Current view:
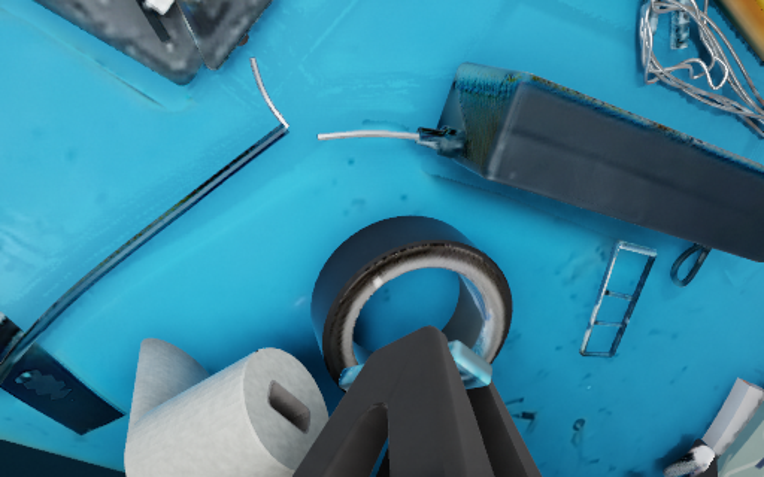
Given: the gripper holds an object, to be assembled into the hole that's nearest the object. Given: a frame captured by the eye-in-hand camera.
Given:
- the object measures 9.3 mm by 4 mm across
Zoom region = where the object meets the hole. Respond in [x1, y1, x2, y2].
[140, 117, 500, 477]
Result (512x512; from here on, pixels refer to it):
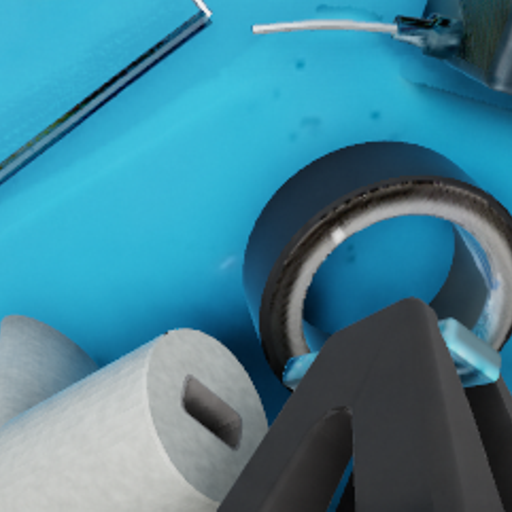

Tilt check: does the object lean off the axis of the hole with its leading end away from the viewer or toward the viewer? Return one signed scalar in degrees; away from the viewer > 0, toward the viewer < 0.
+21.6

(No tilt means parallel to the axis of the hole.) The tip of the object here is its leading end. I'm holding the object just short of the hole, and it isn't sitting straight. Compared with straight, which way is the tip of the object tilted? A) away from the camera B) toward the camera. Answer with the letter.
A

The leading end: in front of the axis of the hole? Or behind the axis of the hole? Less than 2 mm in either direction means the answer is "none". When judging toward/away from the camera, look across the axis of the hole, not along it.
none

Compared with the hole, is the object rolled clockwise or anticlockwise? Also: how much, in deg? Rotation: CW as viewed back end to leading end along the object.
anticlockwise, 3.2°

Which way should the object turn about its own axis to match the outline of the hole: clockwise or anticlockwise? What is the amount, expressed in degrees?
clockwise, 3.2°

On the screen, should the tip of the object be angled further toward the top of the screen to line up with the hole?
No

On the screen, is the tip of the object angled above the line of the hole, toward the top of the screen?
Yes
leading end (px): (307, 386)
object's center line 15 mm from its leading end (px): (387, 369)
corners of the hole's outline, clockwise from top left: (188, 373), (241, 416), (236, 451), (181, 408)
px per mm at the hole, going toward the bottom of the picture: 7.3
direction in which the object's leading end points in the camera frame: [-0.66, 0.30, 0.68]
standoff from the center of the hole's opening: 16 mm
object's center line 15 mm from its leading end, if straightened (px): (402, 339)
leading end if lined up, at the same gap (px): (300, 368)
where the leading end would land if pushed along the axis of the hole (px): (218, 430)
